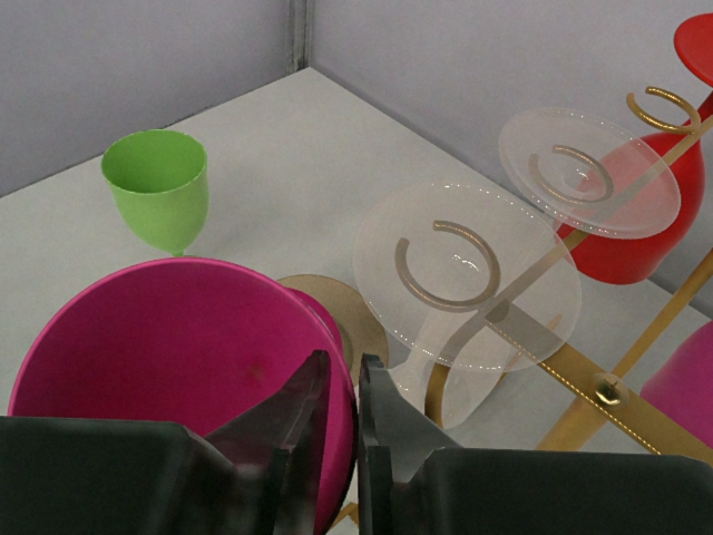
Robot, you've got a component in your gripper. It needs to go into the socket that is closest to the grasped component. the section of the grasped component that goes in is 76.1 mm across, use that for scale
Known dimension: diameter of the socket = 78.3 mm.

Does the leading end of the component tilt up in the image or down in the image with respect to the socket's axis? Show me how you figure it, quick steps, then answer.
Leading end at (274, 354)
50 mm back along its center line: (259, 366)
If it were straight, that would be at (258, 363)
The difference has a component of 3.3 px down in the image
At about 2.21 px/mm, that's 3.3 / 2.21 = 1.5 mm
Its back end leans asin(1.5 / 50) = 2° that way, so its leading end points up in the image
=> up

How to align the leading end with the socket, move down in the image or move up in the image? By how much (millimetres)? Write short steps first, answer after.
Leading end at (274, 354), socket at (306, 356)
Gap along the axis ≈ 148.0 mm
Pushed straight in, it lands at (300, 341)
Its miss has a component of 15.3 px up in the image
Scale that way ≈ 1.21 px/mm
Offset = 15.3 / 1.21 = 12.6 mm
=> down, 12.6 mm

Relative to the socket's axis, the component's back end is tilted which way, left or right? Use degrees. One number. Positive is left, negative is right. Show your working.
Leading end at (274, 354)
50 mm back along its center line: (259, 366)
If it were straight, that would be at (258, 363)
The difference has a component of 1.4 px right
At about 2.19 px/mm, that's 1.4 / 2.19 = 0.6 mm
Its back end leans asin(0.6 / 50) = 1° that way, so its leading end points left
=> -1
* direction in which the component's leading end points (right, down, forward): [-0.02, 0.06, 1.00]
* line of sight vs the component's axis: 10 degrees
